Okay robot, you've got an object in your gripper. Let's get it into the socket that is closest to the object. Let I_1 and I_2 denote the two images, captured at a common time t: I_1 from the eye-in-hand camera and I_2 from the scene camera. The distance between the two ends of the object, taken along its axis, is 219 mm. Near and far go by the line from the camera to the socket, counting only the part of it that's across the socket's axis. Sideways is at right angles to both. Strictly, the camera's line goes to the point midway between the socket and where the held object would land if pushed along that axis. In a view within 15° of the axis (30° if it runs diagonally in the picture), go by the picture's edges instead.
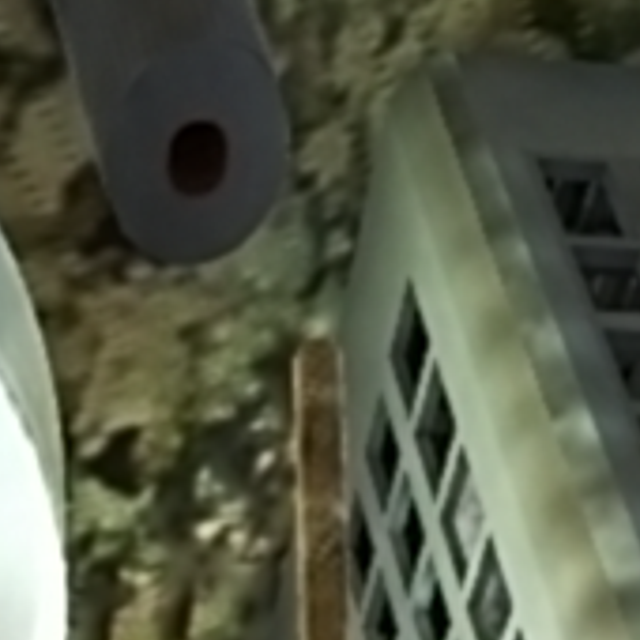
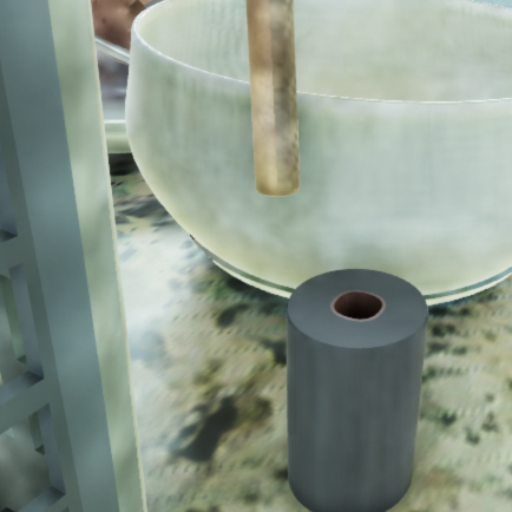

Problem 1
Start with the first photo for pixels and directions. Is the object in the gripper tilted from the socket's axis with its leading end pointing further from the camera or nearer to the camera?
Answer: Nearer
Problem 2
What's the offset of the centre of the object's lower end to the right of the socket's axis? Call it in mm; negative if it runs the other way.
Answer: 5.9
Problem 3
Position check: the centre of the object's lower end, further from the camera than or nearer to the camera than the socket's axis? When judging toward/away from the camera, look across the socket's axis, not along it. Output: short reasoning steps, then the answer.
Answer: The first photo: leading end at (318, 355), socket at (197, 158)
The second photo: leading end at (278, 193), socket at (358, 305)
Let g be the gap along the axis, d the offset away from the first photo's camera, and s the offset to the right in the first photo
s ≈ 5.9 mm
In the first photo it looks 19.9 mm out along the axis: 0.53 g + 0.85 d - 0.02 s = 19.9
In the second photo it looks 13.7 mm out along the axis: 0.83 g - 0.57 s = 13.7
Solving: g = 20.6 mm, d = 10.7 mm
Answer: Further
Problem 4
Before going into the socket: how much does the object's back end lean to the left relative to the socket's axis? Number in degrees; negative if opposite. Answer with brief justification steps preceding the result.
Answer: Leading end at (318, 355)
20 mm back along its center line: (322, 511)
If it were straight, that would be at (359, 485)
The difference has a component of 44.7 px to the left
At about 9.8 px/mm, that's 44.7 / 9.8 = 4.6 mm
Its back end leans asin(4.6 / 20) = 13° that way, so its leading end points to the right
Answer: 13
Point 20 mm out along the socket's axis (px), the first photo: (236, 283)
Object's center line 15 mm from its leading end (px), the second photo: (273, 72)
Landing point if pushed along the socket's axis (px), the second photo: (280, 327)
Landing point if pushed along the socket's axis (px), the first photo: (277, 229)
